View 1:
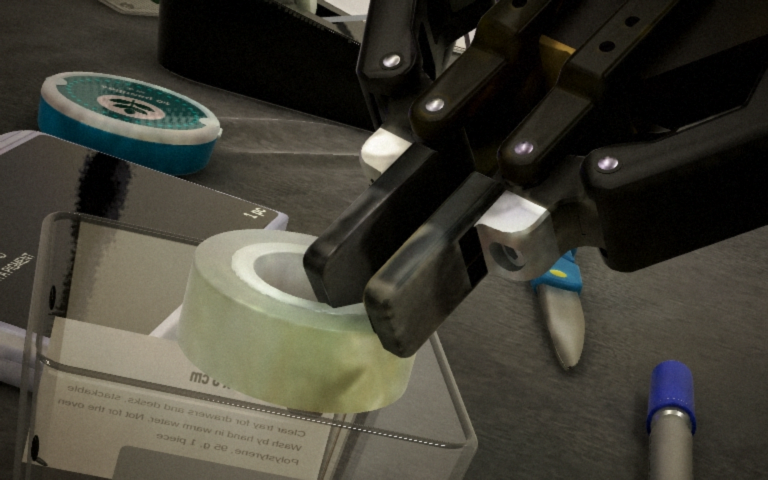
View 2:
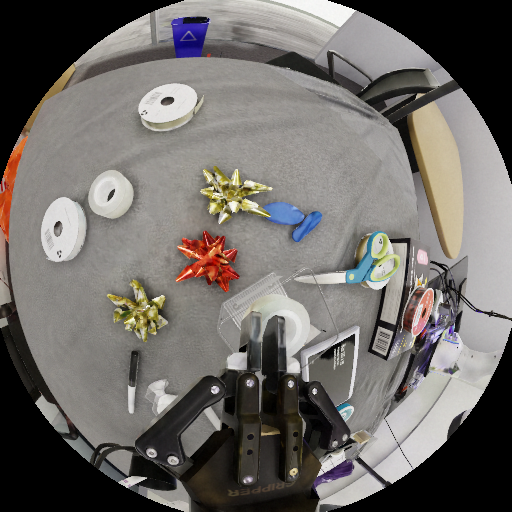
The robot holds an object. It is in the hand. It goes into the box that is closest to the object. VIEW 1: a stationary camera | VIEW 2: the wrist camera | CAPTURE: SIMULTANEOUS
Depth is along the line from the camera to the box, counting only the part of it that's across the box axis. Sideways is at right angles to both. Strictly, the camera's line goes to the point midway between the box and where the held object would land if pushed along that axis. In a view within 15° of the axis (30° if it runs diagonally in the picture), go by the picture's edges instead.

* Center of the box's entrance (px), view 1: (248, 318)
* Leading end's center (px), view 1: (292, 356)
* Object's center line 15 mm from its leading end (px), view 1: (307, 296)
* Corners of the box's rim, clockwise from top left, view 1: (54, 208), (414, 287), (474, 447), (35, 359)
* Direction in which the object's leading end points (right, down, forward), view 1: [-0.24, 0.91, 0.34]
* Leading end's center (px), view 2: (271, 324)
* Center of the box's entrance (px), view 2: (289, 336)
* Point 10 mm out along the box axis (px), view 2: (294, 341)
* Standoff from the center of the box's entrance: 3 mm
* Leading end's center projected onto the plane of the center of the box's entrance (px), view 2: (270, 323)
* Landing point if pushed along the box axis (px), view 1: (289, 367)
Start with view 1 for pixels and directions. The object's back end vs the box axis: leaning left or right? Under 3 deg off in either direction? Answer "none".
none
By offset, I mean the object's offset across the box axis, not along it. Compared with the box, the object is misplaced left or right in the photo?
Right
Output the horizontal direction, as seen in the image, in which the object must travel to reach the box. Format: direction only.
left
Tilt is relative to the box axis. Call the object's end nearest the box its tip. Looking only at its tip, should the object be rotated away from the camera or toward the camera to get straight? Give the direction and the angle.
Toward the camera, 3°
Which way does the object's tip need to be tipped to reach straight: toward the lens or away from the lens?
Toward the lens, by 3°.
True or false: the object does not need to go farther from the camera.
False
